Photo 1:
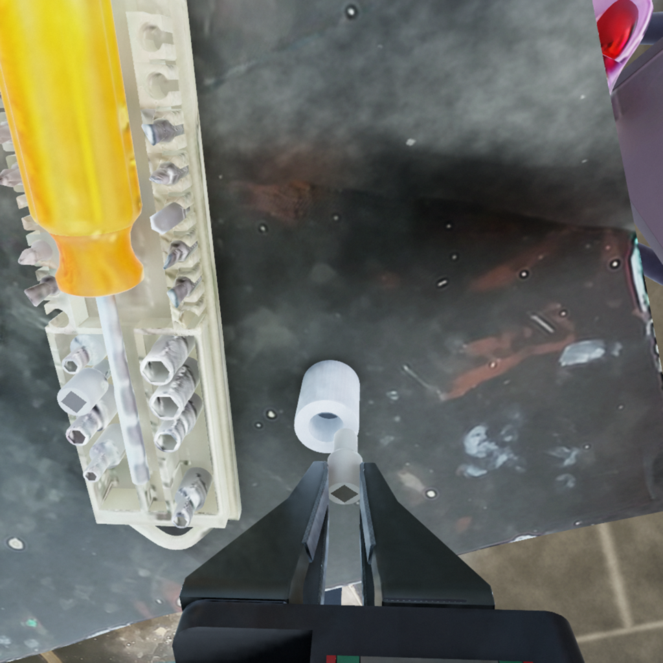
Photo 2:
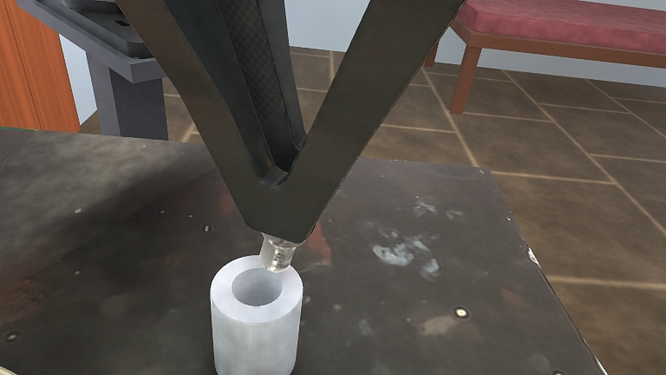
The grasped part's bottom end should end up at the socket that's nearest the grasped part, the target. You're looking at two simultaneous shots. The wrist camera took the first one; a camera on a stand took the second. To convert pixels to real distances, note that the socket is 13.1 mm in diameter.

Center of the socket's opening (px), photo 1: (326,427)
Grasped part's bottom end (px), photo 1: (345,435)
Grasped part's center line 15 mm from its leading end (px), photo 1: (344,469)
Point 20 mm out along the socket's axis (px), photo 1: (322,462)
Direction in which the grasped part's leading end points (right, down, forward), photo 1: [0.04, -0.59, 0.81]
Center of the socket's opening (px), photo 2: (257,286)
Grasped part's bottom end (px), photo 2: (274,260)
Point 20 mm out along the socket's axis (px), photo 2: (258,226)
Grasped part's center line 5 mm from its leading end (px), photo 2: (278,248)
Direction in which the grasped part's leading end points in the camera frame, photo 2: [-0.29, 0.76, 0.58]
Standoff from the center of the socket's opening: 3.3 mm
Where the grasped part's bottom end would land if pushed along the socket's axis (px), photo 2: (273,269)
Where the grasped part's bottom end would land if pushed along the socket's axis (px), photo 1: (346,430)
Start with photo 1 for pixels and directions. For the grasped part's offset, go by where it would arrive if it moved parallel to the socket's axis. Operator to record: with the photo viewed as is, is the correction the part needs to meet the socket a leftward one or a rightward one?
Leftward
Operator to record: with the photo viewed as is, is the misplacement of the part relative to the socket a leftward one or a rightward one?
Rightward
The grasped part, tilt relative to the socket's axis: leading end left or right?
Left
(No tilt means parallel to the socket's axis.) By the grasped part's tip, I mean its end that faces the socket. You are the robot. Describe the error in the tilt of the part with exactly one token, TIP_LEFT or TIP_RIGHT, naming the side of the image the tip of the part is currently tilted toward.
TIP_LEFT
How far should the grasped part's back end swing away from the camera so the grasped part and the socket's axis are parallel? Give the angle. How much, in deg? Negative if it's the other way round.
-11
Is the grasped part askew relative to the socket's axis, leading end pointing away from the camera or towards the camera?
Towards
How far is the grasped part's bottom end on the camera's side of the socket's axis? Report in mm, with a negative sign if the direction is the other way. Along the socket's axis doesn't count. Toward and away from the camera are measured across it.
-0.6
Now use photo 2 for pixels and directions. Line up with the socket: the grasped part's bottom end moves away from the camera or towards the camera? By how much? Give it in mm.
6.0 mm towards
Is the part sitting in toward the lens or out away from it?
out
